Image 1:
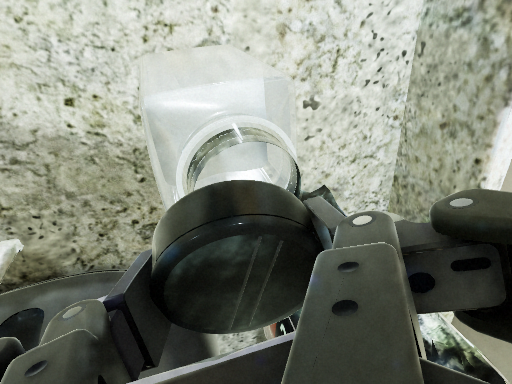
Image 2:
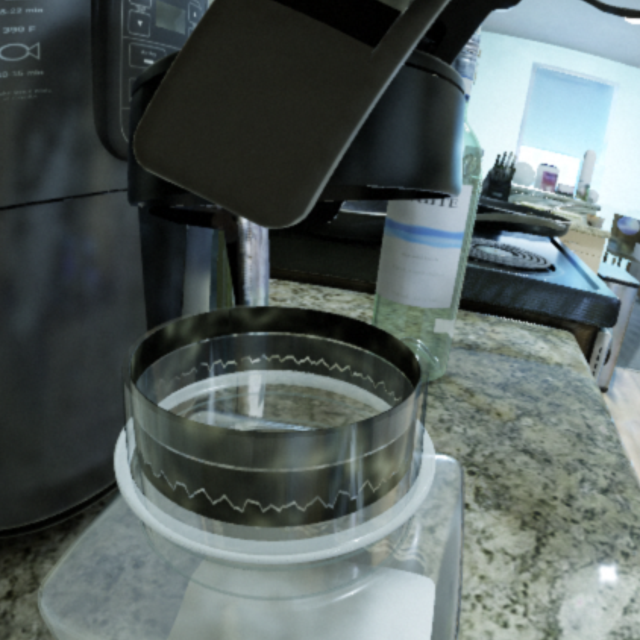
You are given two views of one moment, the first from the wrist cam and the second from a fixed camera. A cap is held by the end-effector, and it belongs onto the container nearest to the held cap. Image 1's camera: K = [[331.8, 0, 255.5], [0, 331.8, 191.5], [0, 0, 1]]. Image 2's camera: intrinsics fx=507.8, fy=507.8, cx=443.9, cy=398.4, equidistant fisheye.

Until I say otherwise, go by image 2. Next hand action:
Swing the cap's back end 5° to the right and 9° toward the viewer, pivoting on its leading end. Shift the cap 0.1 cm to the left and 1.3 cm toward the viewer. Then push it straight on.

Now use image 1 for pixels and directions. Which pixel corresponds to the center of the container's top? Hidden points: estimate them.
(249, 194)

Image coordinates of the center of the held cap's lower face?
(234, 241)

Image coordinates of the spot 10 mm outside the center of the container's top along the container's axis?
(256, 207)

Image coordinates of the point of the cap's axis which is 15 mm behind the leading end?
(240, 276)

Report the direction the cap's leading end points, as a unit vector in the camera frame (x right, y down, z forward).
[-0.18, -0.62, 0.76]

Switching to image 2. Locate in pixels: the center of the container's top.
(275, 353)

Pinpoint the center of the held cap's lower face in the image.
(294, 196)

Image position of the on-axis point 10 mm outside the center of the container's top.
(278, 291)

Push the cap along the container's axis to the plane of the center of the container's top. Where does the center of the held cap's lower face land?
(284, 325)

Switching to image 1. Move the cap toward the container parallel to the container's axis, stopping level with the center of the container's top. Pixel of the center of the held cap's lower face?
(221, 207)

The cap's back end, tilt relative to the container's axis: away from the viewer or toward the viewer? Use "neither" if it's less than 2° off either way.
away

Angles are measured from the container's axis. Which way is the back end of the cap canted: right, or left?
It's canted left.

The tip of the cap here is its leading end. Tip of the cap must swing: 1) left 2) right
1
